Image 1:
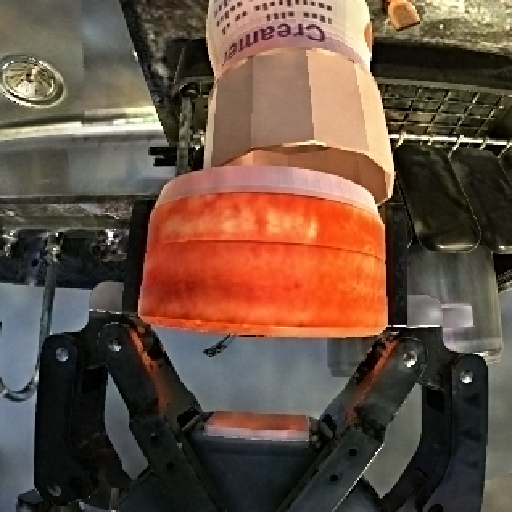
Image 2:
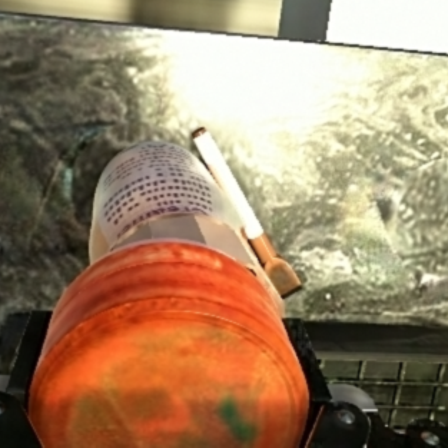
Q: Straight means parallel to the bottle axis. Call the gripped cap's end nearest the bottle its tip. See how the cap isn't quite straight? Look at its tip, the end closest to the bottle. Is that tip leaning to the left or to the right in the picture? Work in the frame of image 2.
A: Right
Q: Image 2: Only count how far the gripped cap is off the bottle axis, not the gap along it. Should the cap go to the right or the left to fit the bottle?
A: It should go to the right.
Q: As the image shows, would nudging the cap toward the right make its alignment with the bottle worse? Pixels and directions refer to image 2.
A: No
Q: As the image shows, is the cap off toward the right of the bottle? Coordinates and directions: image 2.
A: No
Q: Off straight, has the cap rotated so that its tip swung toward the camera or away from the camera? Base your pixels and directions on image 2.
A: Toward the camera
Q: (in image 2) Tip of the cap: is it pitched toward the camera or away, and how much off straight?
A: Toward, 6.9°
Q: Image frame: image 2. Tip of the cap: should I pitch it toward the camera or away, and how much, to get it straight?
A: Away, 6.9°
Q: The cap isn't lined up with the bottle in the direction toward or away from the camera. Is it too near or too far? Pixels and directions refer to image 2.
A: Too near
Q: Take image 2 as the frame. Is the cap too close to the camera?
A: Yes.
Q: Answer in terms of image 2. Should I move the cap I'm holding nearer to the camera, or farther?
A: I should move it farther.
